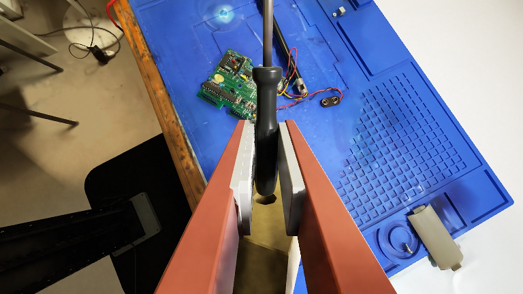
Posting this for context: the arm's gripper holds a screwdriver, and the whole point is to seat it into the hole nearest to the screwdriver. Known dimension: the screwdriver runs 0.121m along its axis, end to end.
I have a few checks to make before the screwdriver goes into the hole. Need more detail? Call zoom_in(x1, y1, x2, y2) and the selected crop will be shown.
zoom_in(190, 120, 320, 250)
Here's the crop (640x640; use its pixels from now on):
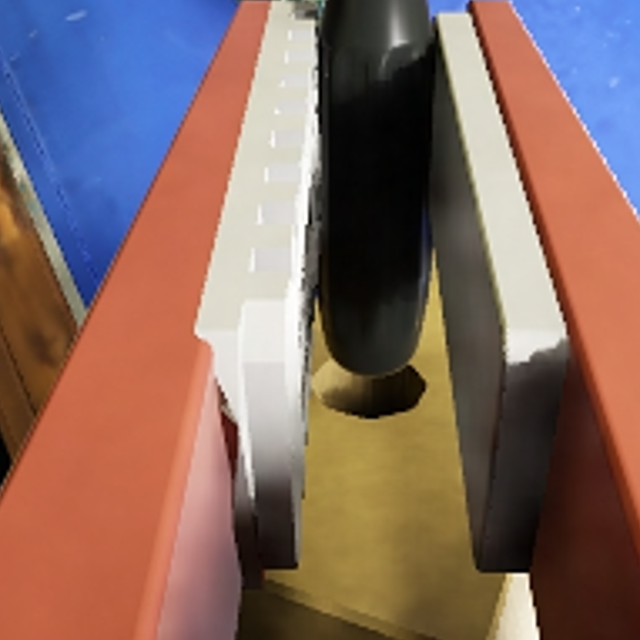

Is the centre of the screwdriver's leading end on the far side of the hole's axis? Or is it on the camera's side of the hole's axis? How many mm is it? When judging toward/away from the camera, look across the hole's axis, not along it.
Camera's side, 2.6 mm

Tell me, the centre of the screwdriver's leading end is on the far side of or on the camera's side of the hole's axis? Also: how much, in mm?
Camera's side, 2.6 mm

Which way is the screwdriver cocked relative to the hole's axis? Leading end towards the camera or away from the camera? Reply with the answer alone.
Away

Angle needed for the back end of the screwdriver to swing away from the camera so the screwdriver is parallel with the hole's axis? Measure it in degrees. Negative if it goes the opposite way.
14
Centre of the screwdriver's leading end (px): (371, 352)
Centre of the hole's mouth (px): (368, 383)
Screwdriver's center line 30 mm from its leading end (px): (375, 101)
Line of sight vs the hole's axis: 57°
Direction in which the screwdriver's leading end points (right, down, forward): [0.00, 0.87, 0.49]

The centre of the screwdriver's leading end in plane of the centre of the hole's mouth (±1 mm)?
No
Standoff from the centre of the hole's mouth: 5.4 mm
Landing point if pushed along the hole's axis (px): (370, 397)
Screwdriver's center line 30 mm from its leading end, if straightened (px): (380, 75)
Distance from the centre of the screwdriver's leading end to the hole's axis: 2.6 mm
